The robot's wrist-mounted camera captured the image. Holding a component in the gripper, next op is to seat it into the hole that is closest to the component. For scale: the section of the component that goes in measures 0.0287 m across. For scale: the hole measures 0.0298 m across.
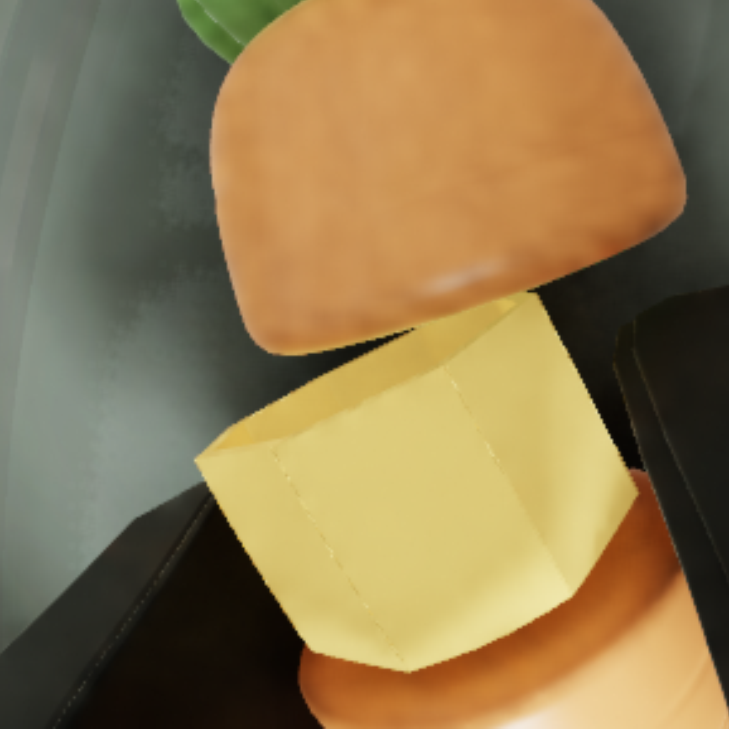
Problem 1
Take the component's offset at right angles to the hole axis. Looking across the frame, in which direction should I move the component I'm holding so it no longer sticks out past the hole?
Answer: To the right.
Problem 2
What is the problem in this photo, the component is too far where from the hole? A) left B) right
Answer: A
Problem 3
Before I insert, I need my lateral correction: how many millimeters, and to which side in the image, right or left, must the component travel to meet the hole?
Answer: 10.6 mm, right
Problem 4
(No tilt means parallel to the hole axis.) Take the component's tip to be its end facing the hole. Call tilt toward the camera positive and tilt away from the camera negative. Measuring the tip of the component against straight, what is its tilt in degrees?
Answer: +2°
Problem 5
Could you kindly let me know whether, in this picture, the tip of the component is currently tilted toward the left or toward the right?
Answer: The tip is tilted toward the left.
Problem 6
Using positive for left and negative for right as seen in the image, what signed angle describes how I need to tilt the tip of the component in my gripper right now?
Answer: -10°
